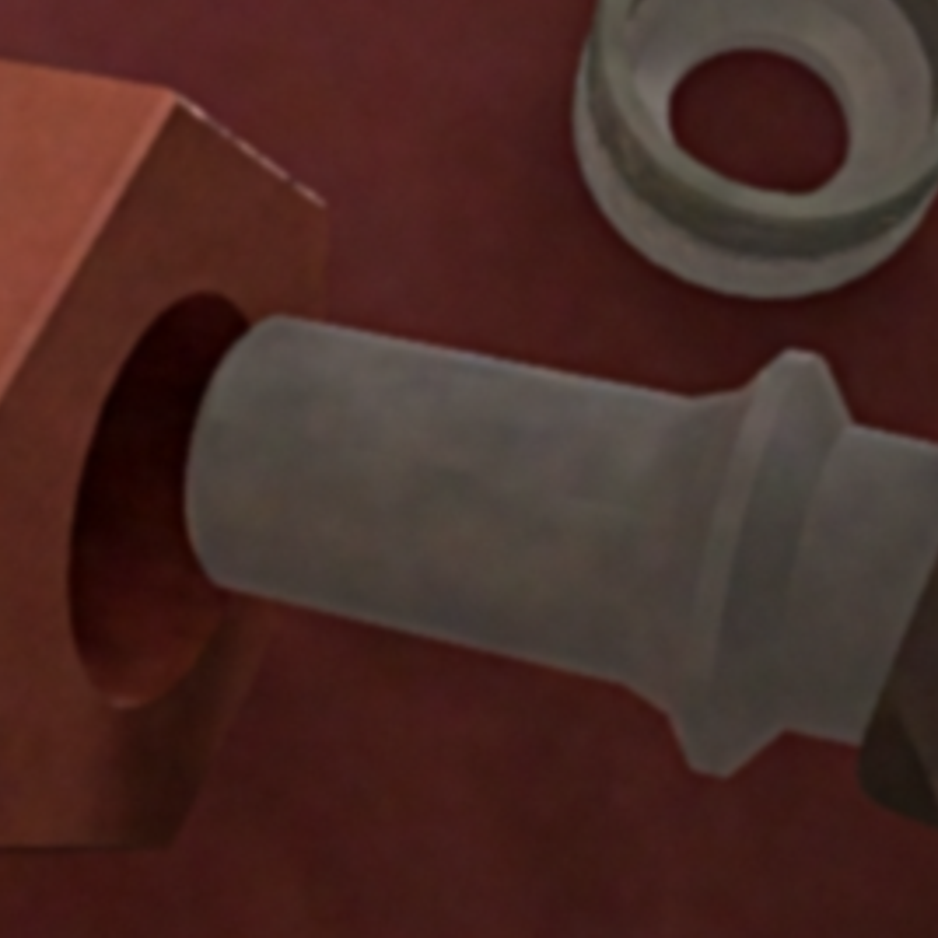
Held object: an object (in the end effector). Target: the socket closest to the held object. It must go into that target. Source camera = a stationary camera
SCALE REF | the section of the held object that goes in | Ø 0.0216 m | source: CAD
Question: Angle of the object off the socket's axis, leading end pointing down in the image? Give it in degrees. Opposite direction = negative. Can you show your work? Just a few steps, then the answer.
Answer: Leading end at x=240, y=449
30 mm back along its center line: x=729, y=558
If it were straight, that would be at x=728, y=556
The difference has a component of 1.4 px down in the image
At about 18.08 px/mm, that's 1.4 / 18.08 = 0.1 mm
Its tail end leans asin(0.1 / 30) = 0° that way
=> 0
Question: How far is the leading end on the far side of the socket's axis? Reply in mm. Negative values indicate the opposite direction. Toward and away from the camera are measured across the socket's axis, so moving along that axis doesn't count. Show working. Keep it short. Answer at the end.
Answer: Leading end at x=240, y=449, socket at x=174, y=501
Gap along the axis ≈ 1.9 mm
Pushed straight in, it lands at x=211, y=442
Its miss has a component of 23.2 px farther from the camera
Scale that way ≈ 7.1 px/mm
Offset = 23.2 / 7.1 = 3.3 mm
=> +3.3
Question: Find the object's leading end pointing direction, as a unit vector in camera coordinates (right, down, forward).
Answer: [-0.93, -0.22, 0.30]
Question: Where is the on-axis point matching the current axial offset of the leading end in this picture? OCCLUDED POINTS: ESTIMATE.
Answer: x=204, y=507
